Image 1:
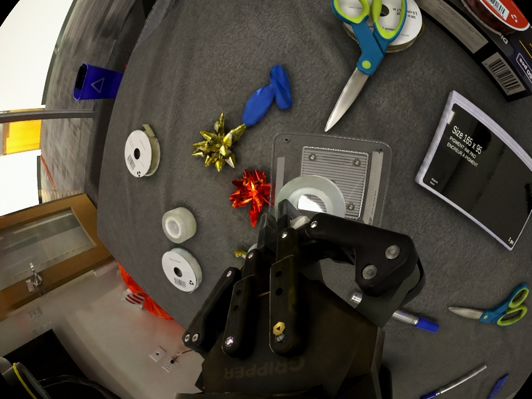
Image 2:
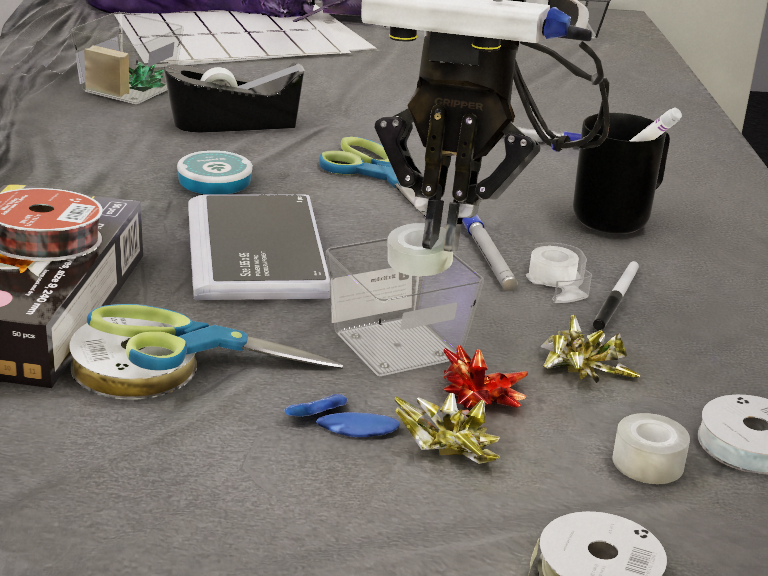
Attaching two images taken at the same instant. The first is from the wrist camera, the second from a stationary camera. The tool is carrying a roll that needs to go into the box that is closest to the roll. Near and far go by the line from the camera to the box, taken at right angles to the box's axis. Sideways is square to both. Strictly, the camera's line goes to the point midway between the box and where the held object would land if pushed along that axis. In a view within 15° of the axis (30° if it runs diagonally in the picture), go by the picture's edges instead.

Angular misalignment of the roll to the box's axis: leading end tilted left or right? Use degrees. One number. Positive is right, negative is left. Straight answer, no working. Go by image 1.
3
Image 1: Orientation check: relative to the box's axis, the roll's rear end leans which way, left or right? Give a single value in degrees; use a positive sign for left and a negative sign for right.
3
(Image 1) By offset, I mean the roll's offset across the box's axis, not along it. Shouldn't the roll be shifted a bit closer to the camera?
Yes
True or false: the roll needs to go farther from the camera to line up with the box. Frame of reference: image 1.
False
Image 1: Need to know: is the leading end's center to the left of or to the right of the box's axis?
Left
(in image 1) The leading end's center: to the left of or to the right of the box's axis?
Left
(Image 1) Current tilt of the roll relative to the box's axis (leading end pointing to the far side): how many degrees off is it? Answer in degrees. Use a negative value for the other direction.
5
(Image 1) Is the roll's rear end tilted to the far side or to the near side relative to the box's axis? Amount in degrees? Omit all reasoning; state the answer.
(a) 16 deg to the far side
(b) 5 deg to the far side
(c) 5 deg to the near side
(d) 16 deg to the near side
c
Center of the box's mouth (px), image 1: [326, 196]
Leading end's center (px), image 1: [312, 207]
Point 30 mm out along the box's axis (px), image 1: [322, 205]
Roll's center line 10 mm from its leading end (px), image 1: [310, 210]
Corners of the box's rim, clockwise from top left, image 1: [274, 133], [390, 145], [370, 256], [268, 238]
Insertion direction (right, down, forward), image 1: [0.36, -0.22, 0.91]
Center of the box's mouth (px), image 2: [404, 264]
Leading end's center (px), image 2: [420, 259]
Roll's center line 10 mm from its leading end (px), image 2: [420, 248]
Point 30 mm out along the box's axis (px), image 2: [406, 231]
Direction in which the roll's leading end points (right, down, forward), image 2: [0.01, 0.85, 0.52]
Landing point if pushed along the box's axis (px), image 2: [419, 267]
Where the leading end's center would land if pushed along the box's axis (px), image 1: [314, 205]
